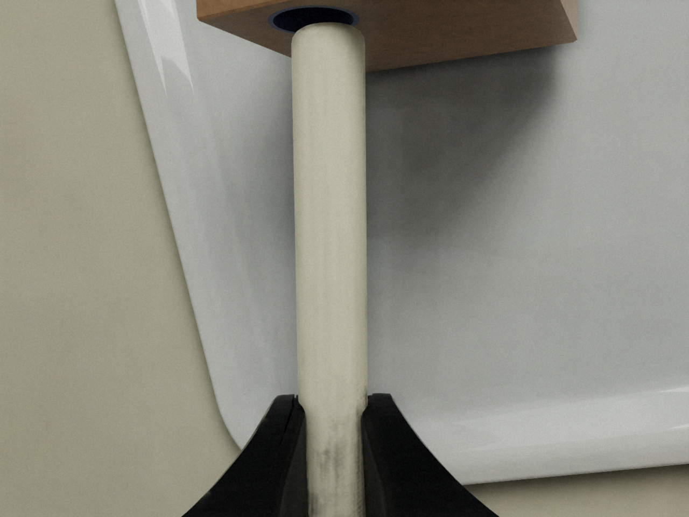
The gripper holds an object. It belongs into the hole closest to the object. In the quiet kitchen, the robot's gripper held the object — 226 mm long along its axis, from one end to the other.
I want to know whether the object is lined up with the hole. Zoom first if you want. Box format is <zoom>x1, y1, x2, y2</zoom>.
<zoom>210, 0, 590, 380</zoom>
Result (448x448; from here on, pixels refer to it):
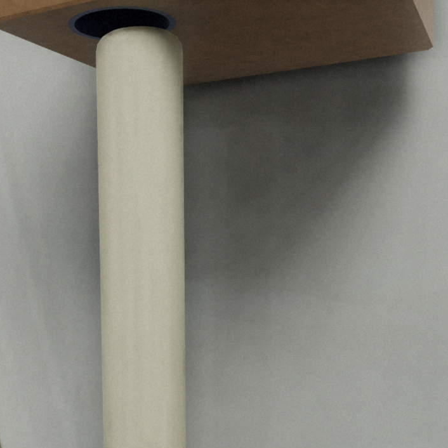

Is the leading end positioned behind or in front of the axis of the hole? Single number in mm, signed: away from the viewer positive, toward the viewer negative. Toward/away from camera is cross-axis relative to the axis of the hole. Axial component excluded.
-3.5

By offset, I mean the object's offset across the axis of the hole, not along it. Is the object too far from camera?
No

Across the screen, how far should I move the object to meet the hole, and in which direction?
2.8 mm to the left

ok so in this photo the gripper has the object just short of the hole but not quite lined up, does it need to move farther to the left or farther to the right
farther to the left

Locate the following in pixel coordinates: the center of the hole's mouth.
[122, 25]

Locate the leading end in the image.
[139, 35]

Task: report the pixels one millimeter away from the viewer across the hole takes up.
2.0

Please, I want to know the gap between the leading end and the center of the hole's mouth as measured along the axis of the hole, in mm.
2.7 mm

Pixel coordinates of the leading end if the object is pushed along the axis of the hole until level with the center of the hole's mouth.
[138, 17]

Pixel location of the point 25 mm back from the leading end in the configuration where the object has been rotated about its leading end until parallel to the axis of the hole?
[142, 188]
